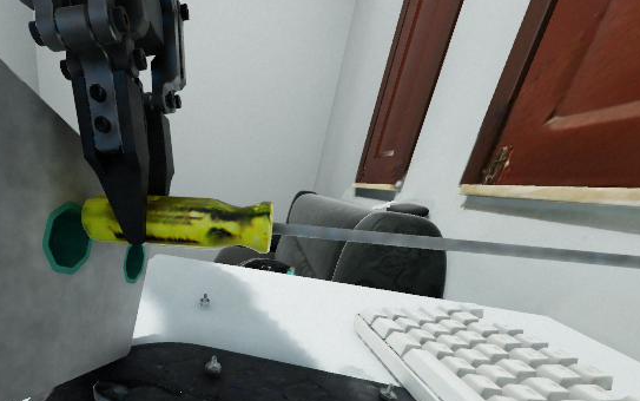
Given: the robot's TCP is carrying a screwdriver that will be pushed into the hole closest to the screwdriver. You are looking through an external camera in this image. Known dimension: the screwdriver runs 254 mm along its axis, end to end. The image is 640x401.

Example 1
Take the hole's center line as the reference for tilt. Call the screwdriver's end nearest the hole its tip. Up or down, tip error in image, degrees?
Down 4°

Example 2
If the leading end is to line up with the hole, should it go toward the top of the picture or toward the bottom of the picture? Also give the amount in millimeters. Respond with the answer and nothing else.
down, 11.2 mm

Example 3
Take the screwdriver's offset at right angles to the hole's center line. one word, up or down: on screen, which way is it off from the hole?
up

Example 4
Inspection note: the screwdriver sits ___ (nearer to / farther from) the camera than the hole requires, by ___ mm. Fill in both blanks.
Farther from, 8.3 mm

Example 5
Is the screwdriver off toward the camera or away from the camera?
away from the camera

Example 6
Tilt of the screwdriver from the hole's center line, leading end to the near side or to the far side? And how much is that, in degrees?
far side, 1°

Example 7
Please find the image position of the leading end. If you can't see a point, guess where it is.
x=91, y=217

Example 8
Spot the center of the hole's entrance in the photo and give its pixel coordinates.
x=71, y=238

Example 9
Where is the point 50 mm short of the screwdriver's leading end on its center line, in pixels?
x=193, y=225

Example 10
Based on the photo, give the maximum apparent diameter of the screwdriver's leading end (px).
39 px

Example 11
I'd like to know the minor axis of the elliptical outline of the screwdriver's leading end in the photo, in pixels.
23 px

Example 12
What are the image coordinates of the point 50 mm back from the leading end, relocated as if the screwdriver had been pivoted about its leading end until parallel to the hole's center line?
x=192, y=233

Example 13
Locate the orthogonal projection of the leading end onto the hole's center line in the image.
x=76, y=239

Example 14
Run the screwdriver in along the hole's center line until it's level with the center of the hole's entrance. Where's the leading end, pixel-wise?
x=85, y=216

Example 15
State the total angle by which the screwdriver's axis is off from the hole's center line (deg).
5°
